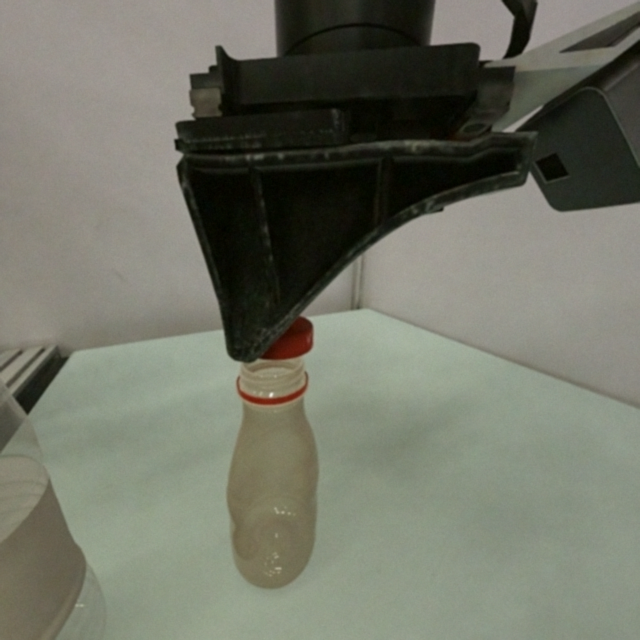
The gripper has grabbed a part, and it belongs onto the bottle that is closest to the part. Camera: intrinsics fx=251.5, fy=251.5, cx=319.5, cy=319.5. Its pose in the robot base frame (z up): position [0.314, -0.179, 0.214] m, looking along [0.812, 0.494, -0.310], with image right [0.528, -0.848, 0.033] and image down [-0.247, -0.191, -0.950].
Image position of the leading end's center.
(277, 343)
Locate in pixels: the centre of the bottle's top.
(272, 360)
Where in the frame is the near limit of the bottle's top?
(272, 376)
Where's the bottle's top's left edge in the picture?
(240, 362)
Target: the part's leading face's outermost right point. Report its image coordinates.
(313, 342)
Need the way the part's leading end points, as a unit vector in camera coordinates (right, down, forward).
[-0.05, 0.95, 0.32]
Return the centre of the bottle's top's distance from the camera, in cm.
14.4 cm
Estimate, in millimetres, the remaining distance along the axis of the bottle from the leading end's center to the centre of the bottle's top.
10 mm
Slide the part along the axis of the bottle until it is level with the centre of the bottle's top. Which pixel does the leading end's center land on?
(277, 359)
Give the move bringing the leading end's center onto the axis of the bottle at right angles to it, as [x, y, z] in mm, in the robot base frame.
[-2.8, 1.1, 0.0]
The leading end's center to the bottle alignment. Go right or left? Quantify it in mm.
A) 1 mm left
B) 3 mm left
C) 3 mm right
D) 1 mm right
B
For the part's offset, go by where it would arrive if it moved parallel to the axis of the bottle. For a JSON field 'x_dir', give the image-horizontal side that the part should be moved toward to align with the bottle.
left
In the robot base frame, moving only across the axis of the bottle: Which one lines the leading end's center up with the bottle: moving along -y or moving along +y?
+y
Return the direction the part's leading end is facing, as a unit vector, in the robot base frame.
[0.00, 0.02, -1.00]
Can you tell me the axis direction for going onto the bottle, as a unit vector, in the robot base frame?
[0.00, 0.00, -1.00]
